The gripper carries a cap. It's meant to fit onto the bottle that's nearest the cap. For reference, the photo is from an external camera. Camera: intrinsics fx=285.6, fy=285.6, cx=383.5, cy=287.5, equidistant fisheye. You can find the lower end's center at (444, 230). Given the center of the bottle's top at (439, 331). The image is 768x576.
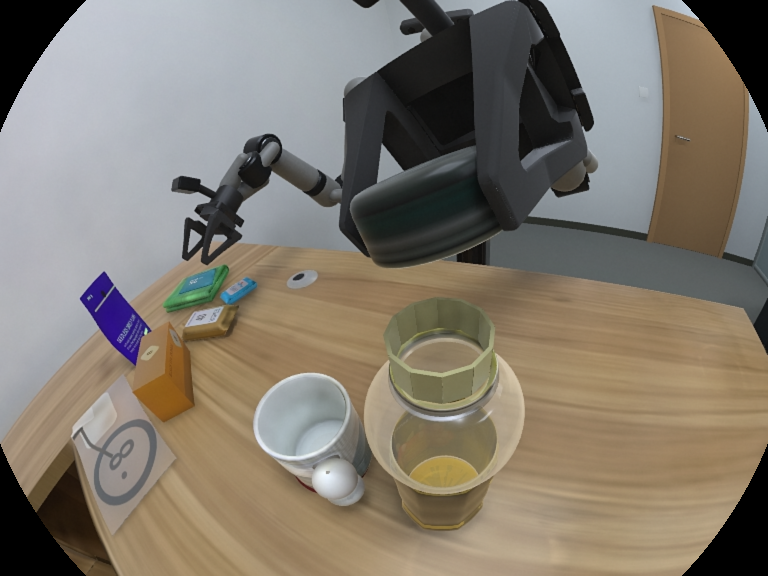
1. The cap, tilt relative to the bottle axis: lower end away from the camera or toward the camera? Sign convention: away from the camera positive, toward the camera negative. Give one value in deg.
-8.5
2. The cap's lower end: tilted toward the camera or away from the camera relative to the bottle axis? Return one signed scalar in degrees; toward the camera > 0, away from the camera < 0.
+8.5
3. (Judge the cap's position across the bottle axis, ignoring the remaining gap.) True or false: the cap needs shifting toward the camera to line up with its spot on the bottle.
True
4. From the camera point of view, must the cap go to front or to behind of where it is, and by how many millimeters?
To front, 5.7 mm
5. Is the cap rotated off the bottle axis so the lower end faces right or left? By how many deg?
right, 16.2 degrees
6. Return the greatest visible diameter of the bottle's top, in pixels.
111 px
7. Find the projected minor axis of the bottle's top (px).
78 px
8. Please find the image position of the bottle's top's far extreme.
(438, 296)
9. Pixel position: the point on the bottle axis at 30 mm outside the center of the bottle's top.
(432, 246)
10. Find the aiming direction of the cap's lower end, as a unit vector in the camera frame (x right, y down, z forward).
[0.41, 0.84, 0.36]
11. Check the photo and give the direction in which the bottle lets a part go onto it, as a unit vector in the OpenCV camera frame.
[0.17, 0.81, 0.56]
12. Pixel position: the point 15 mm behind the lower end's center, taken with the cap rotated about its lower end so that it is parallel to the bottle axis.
(439, 175)
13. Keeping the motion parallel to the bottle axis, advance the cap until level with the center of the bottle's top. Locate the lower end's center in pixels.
(449, 318)
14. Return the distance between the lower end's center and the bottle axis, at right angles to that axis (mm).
6.6 mm
